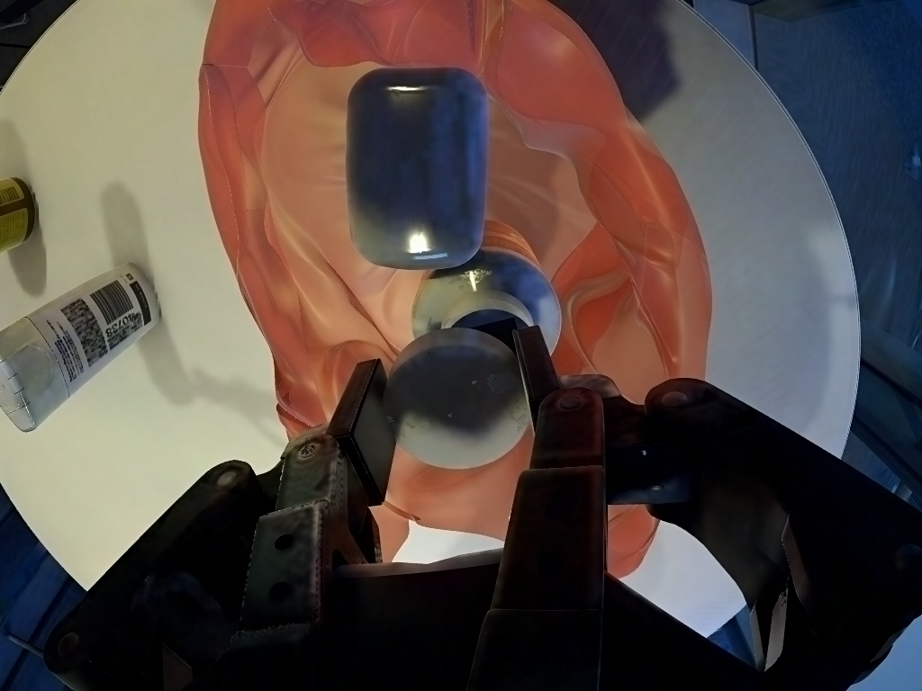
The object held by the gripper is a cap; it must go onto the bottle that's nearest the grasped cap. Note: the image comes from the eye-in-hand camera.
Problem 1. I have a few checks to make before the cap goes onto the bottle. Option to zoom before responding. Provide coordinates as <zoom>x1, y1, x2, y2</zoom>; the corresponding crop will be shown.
<zoom>320, 280, 620, 580</zoom>
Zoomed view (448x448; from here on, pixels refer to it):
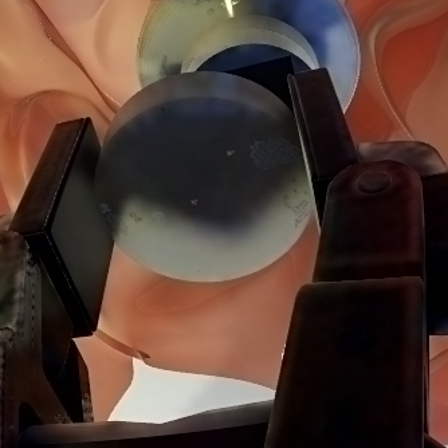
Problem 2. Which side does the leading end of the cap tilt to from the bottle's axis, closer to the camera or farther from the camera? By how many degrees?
0°
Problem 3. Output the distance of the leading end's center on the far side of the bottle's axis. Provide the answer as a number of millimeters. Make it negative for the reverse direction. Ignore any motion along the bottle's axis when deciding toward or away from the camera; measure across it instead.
0.9
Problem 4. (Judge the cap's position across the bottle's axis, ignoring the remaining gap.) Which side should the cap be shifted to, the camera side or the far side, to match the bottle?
The camera side, 0.9 mm.
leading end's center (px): [204, 166]
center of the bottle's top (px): [253, 110]
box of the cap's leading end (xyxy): [101, 71, 307, 248]
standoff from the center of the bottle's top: 20.7 mm
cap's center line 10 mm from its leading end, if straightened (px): [204, 196]
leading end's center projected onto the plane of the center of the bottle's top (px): [206, 116]
